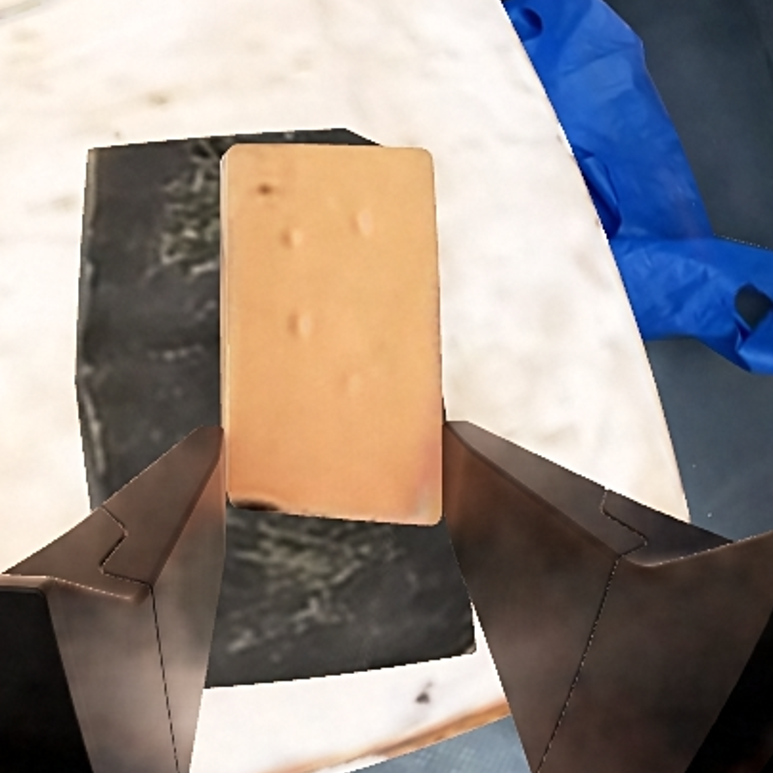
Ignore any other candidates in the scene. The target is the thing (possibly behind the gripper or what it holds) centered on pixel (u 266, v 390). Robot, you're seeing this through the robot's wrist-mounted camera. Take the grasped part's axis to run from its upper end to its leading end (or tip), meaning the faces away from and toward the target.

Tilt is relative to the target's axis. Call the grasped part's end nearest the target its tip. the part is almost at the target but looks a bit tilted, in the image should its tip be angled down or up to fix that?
its tip should be angled down.
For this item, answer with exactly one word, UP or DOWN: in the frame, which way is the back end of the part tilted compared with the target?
DOWN
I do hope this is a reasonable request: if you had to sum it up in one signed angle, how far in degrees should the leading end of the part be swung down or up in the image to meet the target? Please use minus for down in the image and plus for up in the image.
-9°
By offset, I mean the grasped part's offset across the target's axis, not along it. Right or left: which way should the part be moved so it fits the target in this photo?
left
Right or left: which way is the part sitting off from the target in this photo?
right
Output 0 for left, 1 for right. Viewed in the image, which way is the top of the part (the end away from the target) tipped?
0
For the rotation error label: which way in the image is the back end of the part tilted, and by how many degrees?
Left, 4°
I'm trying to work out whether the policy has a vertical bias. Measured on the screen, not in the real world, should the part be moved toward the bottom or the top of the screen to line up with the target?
Bottom
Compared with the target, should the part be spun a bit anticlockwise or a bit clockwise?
anticlockwise
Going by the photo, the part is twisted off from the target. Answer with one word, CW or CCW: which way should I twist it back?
CCW
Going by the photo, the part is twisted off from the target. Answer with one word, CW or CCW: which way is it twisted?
CW
